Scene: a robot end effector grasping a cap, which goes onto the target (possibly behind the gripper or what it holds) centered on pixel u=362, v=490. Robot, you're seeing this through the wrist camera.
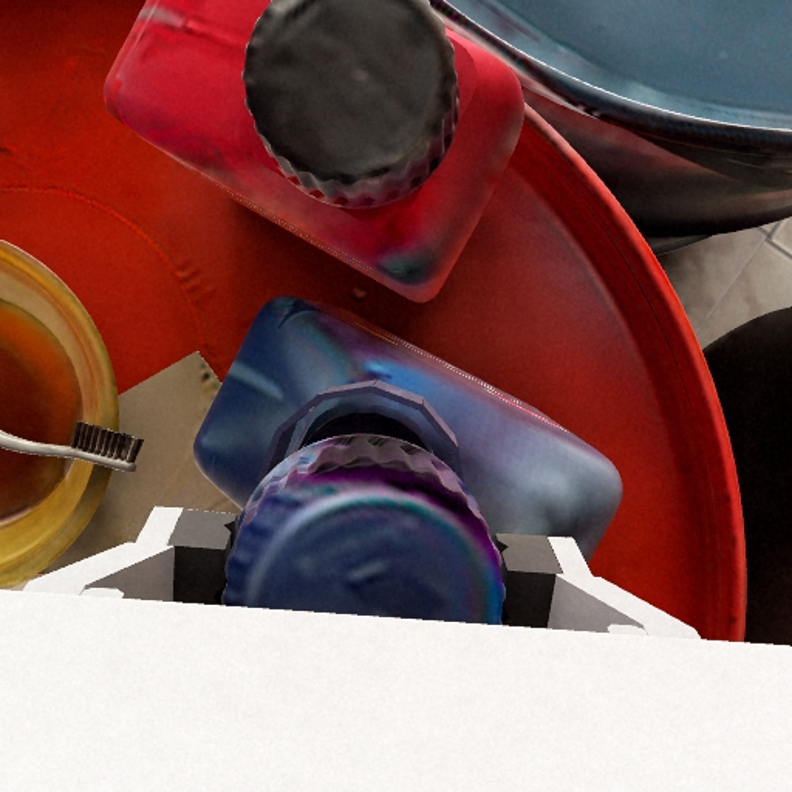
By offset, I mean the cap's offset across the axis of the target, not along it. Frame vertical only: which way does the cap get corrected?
Toward the top
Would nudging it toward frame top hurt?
No
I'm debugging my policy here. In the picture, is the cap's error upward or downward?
Downward
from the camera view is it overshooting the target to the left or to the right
to the right
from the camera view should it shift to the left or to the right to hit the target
to the left
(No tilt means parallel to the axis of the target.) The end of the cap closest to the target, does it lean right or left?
It leans left.
